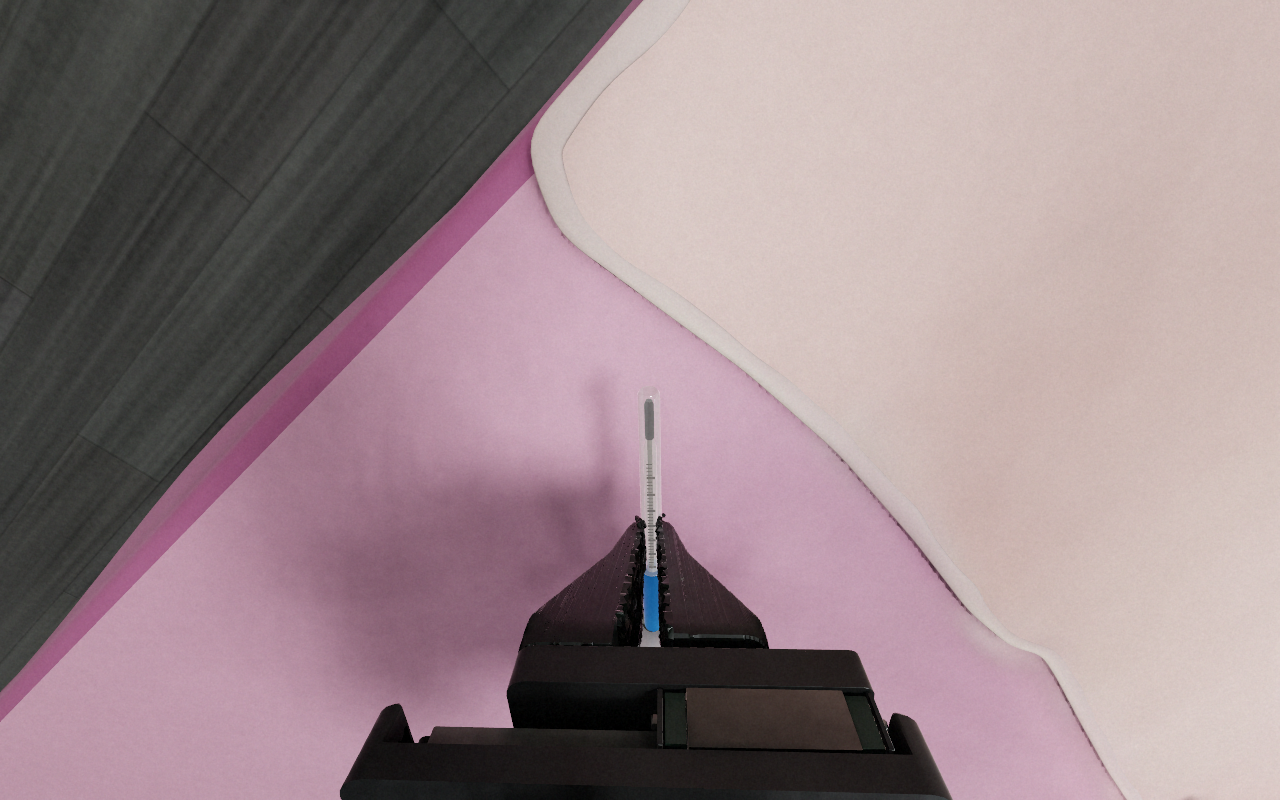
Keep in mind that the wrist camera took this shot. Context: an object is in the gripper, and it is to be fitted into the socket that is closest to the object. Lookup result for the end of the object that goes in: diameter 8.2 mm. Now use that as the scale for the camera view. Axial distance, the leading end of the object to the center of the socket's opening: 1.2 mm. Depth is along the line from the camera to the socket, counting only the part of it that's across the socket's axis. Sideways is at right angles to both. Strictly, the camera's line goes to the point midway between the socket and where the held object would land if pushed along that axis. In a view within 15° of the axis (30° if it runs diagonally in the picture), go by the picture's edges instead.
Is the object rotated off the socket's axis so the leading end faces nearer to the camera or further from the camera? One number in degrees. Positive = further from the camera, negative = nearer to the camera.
-3.5

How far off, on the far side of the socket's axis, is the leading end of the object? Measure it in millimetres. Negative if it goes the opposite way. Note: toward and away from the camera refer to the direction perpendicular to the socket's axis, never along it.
-1

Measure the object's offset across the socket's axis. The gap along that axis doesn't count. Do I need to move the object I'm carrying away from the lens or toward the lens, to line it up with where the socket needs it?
I need to move it away from the lens.

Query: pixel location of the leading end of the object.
(653, 624)

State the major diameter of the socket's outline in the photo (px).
22

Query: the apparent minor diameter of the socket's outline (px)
20

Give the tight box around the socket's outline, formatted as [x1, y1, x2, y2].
[641, 611, 662, 632]

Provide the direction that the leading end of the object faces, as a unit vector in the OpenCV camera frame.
[0.03, 0.82, 0.58]

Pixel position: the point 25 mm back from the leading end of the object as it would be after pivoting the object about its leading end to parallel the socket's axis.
(664, 600)

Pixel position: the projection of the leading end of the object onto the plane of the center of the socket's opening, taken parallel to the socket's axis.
(652, 625)

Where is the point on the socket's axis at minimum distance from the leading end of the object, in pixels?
(652, 620)

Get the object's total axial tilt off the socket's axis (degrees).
14.6
